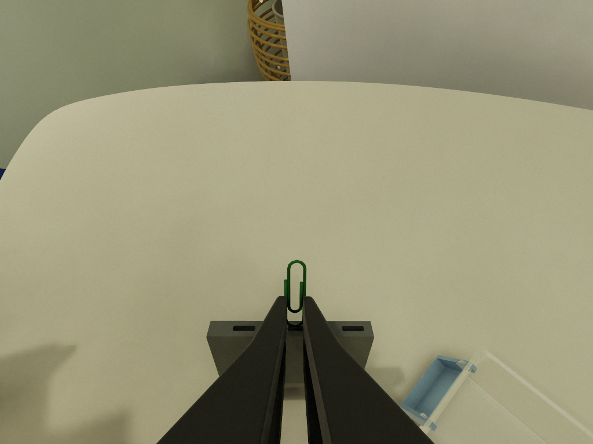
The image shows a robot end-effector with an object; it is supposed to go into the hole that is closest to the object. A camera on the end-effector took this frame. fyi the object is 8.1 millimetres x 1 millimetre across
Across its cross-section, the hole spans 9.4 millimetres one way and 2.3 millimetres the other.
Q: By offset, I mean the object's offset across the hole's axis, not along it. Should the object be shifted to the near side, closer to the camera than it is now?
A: No

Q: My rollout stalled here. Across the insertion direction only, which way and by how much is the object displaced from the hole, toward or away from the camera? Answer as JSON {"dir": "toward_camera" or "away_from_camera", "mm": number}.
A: {"dir": "toward_camera", "mm": 4.3}

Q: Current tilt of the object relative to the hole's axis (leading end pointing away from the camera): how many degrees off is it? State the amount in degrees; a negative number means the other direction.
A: -18

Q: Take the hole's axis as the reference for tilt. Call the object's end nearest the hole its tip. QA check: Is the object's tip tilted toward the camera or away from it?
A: The tip is tilted 18° toward the camera.

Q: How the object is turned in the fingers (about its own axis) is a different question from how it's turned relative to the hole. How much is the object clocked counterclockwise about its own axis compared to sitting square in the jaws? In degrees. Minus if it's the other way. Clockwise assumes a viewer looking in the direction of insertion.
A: 1
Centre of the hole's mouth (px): (298, 328)
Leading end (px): (294, 327)
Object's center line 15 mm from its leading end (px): (295, 294)
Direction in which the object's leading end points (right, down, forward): [-0.01, 0.94, 0.34]
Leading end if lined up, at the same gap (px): (298, 317)
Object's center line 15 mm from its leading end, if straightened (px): (294, 303)
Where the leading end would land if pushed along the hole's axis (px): (294, 337)
